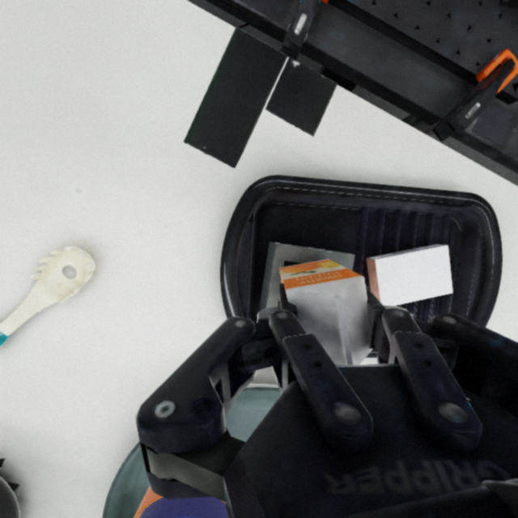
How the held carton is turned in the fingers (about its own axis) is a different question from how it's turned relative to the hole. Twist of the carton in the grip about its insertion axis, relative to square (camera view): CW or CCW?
CCW
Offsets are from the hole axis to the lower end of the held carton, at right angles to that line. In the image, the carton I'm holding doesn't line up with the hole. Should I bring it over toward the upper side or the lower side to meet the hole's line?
lower
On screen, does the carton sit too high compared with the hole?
Yes
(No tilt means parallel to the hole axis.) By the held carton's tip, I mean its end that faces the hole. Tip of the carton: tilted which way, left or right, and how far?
8° to the right
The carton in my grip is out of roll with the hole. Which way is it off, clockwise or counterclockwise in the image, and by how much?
Counterclockwise, by 19°.
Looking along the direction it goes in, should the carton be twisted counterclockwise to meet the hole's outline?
No.
